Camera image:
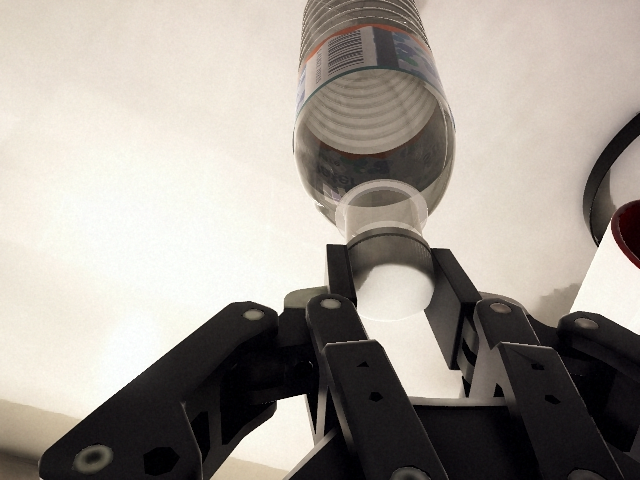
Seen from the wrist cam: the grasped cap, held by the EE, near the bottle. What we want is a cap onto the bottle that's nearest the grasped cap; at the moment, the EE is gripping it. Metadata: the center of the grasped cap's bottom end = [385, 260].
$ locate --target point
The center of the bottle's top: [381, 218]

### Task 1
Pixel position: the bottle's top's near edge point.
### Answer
[377, 182]
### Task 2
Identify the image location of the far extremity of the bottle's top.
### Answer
[384, 251]
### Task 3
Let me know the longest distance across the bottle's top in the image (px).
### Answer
93
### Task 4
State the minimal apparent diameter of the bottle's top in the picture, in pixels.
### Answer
68
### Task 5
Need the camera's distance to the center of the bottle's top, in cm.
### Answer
18.2 cm
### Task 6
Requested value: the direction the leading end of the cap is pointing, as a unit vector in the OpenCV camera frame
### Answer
[0.02, -0.69, 0.72]
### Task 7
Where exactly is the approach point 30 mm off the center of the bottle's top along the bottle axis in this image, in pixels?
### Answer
[388, 284]
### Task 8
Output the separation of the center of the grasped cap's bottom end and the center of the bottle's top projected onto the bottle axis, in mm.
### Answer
15.0
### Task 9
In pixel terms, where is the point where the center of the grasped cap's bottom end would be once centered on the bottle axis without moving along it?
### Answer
[384, 249]
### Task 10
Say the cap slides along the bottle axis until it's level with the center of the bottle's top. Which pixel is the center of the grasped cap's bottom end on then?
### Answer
[382, 229]
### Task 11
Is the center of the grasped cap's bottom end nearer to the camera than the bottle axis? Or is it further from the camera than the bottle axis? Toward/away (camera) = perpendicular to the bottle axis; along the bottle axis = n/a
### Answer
Further
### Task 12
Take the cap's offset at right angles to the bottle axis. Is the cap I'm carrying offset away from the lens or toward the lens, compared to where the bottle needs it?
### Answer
It's offset away from the lens.
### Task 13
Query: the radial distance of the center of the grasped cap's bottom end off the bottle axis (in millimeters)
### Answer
4.9
